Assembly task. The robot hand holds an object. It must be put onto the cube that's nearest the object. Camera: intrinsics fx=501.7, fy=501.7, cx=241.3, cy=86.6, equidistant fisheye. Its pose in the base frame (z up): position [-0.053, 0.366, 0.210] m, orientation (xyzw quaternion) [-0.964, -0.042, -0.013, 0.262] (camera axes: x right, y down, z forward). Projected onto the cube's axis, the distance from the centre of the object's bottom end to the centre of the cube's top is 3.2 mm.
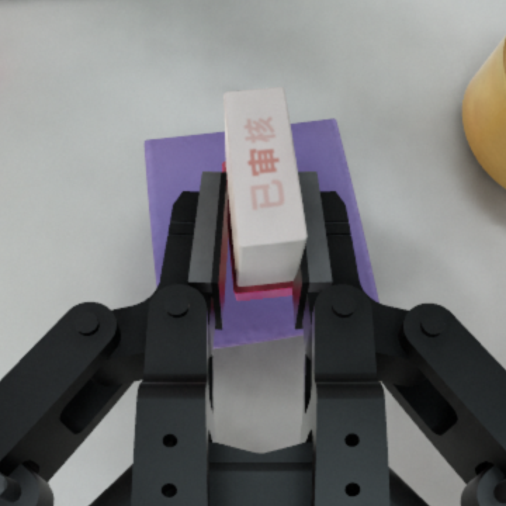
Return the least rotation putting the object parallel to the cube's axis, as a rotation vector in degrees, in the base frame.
[0, 4, 0]
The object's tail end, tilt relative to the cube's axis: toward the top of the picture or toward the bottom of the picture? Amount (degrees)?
0 degrees
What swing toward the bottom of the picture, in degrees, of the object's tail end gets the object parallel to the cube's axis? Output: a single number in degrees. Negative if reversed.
0
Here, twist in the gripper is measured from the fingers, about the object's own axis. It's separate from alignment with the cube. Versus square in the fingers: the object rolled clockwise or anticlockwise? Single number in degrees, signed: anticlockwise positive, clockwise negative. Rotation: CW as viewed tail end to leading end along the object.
+6
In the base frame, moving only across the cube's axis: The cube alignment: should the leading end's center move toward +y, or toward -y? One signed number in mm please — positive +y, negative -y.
+4.0
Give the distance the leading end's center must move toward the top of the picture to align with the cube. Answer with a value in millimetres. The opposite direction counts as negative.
+4.0
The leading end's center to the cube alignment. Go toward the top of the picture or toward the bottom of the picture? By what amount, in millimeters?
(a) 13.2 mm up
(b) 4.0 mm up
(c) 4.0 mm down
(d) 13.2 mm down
b
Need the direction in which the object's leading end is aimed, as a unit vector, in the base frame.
[0.07, 0.00, -1.00]
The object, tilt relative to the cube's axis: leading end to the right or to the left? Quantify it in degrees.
Right, 4 degrees
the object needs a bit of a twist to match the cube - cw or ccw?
ccw
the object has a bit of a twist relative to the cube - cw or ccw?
cw
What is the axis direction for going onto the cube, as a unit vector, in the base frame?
[0.00, 0.00, -1.00]
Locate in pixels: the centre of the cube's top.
(258, 228)
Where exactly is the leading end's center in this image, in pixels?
(259, 238)
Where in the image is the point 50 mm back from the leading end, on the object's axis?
(262, 184)
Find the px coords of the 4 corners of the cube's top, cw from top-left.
(143, 138), (336, 116), (383, 317), (163, 353)
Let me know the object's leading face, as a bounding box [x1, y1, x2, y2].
[225, 178, 295, 301]
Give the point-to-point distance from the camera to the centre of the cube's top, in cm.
15.8 cm
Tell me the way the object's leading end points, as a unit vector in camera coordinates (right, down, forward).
[0.02, 0.51, 0.86]
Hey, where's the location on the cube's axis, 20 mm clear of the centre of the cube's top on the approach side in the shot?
(264, 210)
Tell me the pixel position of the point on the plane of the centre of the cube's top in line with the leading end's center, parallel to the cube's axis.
(258, 240)
